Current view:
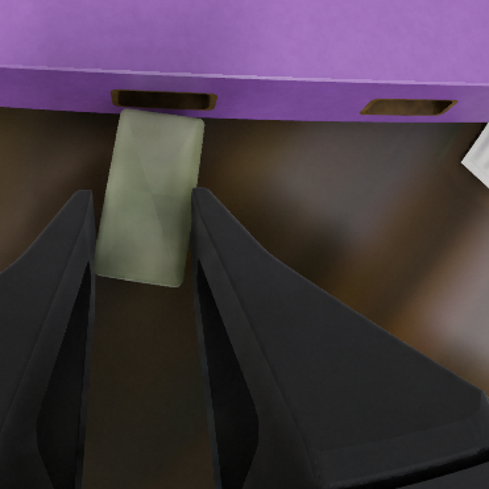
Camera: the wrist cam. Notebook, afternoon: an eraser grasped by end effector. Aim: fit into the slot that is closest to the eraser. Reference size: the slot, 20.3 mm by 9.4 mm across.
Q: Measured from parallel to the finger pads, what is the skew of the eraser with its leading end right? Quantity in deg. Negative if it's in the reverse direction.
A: 10
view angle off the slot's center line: 69°
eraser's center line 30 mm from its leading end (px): (141, 252)

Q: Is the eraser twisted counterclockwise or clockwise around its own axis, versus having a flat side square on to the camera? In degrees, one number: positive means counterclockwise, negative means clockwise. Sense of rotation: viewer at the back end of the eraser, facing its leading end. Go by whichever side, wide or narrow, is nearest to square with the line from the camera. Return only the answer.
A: 2
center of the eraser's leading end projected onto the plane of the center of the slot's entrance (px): (163, 104)

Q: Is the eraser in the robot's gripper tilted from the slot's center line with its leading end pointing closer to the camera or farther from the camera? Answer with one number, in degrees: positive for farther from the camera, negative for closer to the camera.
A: 1
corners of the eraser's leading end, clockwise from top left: (121, 105), (205, 117), (203, 128), (122, 117)
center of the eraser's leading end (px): (163, 117)
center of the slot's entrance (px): (163, 100)

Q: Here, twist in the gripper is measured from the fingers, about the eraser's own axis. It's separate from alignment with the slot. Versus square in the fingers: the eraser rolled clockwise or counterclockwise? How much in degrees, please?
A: counterclockwise, 1°
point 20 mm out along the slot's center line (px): (159, 190)
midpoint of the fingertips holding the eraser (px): (142, 211)

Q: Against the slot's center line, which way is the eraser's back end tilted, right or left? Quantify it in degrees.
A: left, 6°

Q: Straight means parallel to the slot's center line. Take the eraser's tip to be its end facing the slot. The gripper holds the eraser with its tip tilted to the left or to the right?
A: The tip is tilted to the right.

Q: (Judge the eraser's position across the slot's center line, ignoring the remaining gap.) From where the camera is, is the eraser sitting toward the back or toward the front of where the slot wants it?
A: back
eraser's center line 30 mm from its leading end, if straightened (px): (156, 254)
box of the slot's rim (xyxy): [116, 90, 212, 109]
